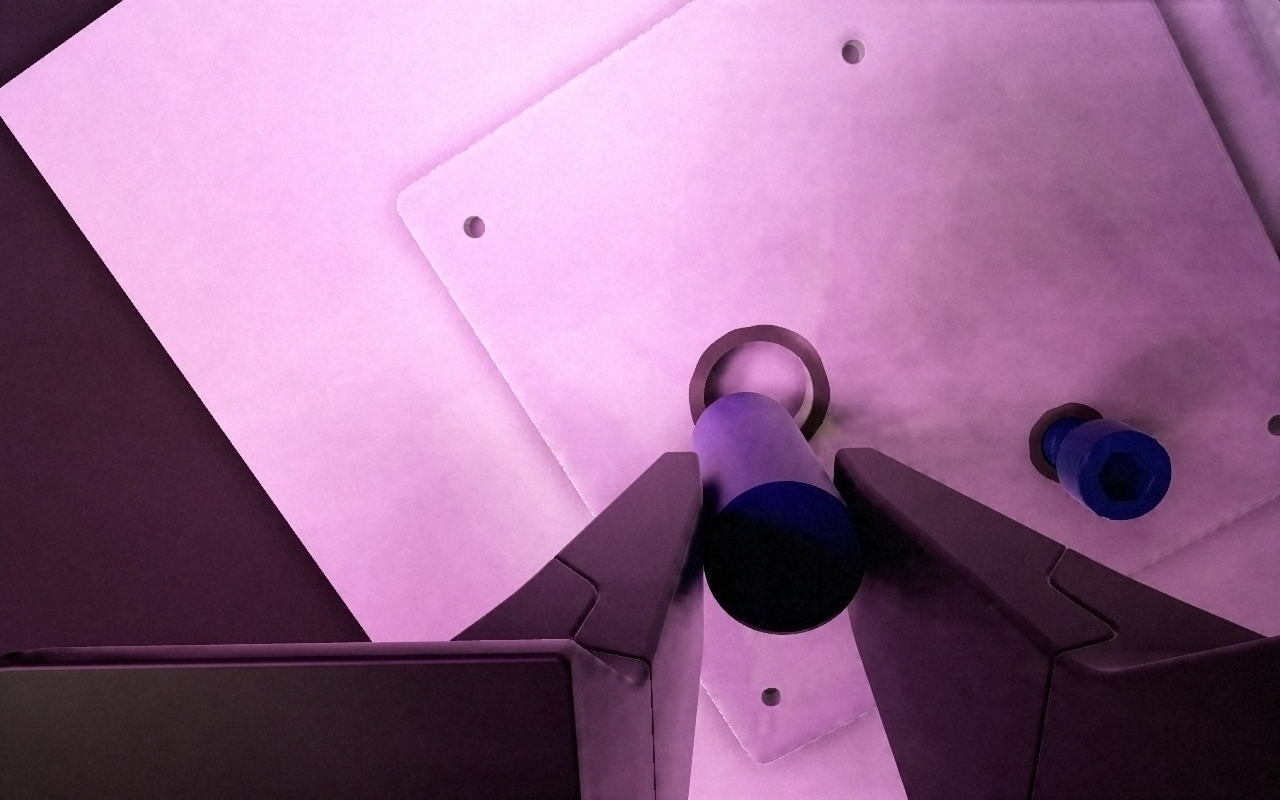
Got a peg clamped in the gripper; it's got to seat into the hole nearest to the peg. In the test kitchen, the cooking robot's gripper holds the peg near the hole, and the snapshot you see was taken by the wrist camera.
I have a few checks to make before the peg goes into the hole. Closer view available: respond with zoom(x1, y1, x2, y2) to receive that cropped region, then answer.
zoom(580, 250, 960, 630)
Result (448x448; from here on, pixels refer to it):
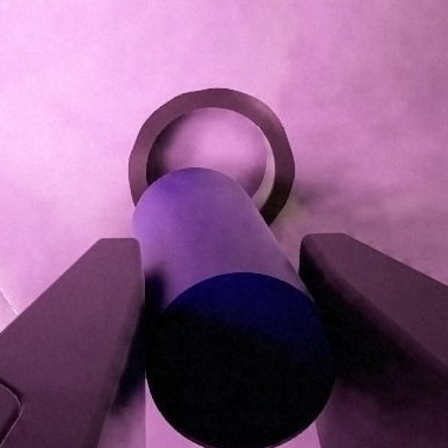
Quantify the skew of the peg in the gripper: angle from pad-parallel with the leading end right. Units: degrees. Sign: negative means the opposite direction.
0
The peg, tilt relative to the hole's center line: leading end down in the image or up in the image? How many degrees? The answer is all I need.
down, 1°
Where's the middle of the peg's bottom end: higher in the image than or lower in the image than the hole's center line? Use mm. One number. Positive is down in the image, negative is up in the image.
+6.0
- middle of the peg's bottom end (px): [194, 228]
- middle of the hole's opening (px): [210, 171]
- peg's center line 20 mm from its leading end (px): [209, 271]
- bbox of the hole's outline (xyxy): [146, 108, 275, 233]
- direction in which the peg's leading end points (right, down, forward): [0.02, -0.19, 0.98]
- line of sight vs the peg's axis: 14°
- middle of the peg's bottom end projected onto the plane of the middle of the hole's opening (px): [190, 215]
